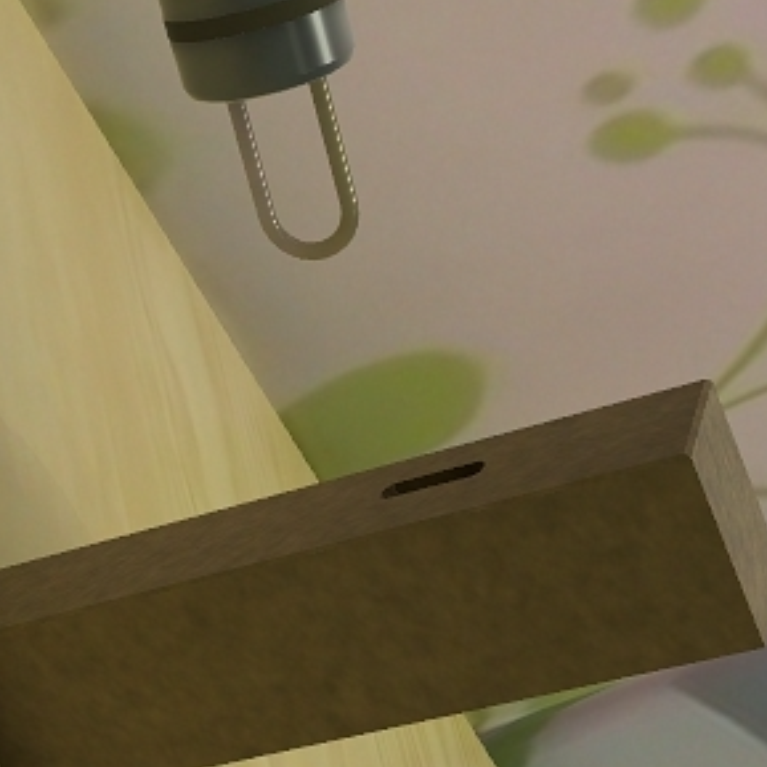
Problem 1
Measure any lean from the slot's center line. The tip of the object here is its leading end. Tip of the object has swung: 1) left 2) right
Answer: 1

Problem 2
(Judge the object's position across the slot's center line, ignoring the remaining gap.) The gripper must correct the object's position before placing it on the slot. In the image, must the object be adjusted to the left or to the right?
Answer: To the right

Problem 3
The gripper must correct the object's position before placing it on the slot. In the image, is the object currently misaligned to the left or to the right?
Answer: To the left
